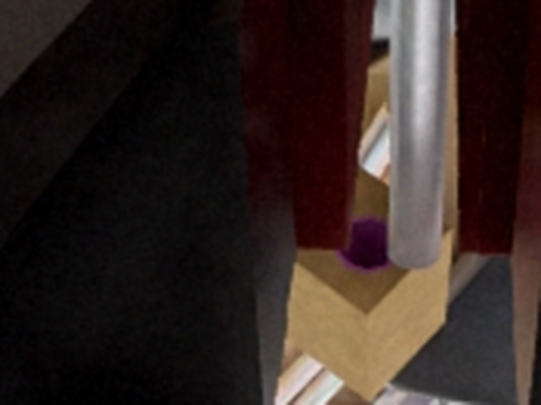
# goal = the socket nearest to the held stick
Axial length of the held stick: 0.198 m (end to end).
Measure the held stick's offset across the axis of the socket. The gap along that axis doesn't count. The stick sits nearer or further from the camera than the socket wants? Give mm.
Nearer, 5.4 mm.

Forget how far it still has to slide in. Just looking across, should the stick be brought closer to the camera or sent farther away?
farther away

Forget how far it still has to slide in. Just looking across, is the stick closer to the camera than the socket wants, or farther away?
closer

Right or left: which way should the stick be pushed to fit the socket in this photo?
It should be pushed to the left.

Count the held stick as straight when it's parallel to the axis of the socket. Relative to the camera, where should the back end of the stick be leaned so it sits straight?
Toward the camera
